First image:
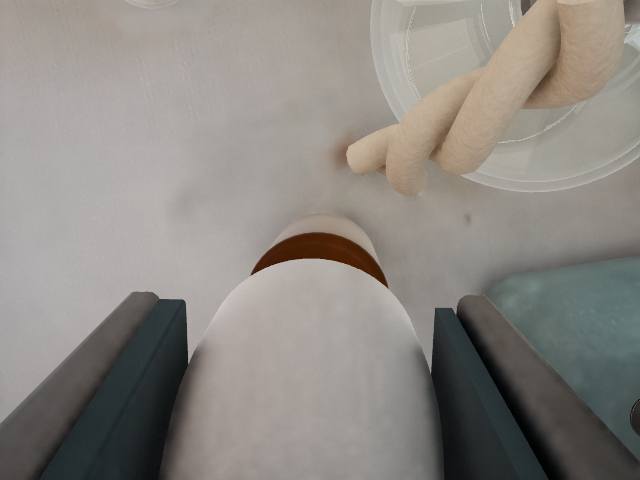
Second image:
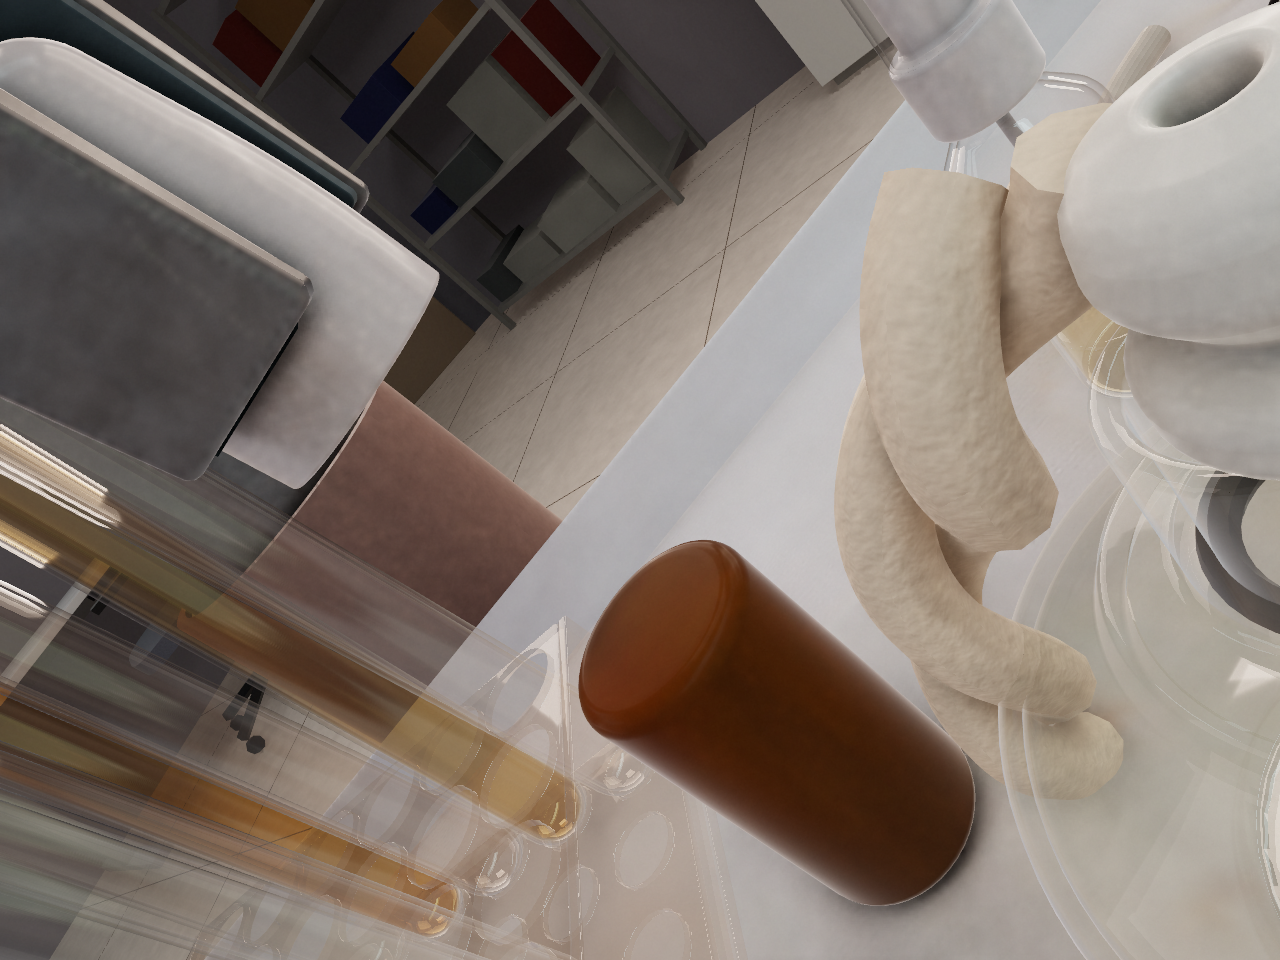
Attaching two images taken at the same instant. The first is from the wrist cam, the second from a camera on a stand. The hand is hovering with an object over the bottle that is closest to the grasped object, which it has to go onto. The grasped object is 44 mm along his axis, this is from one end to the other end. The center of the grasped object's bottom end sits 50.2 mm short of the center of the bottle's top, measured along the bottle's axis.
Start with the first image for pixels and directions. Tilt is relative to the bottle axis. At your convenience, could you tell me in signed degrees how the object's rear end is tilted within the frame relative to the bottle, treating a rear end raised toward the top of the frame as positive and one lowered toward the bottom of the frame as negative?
-6°

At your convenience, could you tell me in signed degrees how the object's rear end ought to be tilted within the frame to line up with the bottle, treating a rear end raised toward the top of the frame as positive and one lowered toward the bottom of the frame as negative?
+6°

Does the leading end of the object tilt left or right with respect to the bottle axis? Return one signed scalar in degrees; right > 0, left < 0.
0

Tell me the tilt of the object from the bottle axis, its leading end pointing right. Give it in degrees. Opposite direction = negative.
0

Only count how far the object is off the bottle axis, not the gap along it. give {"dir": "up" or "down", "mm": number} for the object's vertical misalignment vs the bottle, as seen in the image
{"dir": "up", "mm": 3.6}

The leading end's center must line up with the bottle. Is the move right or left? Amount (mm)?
0.0 mm
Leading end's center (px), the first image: [311, 361]
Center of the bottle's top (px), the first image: [318, 308]
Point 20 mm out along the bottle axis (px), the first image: [316, 331]
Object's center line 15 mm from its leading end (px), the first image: [307, 412]
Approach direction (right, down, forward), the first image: [0.01, -0.12, 0.99]
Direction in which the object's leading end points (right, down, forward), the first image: [0.02, -0.22, 0.97]
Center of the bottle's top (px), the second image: [647, 625]
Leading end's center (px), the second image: [368, 380]
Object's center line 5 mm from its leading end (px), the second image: [328, 355]
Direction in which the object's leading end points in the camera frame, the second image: [0.77, 0.51, 0.38]
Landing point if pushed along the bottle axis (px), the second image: [666, 609]
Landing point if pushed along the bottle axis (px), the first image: [317, 291]

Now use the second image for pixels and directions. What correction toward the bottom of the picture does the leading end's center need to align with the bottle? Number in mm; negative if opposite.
3.3

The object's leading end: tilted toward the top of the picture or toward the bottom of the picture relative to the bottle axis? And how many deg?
6° up
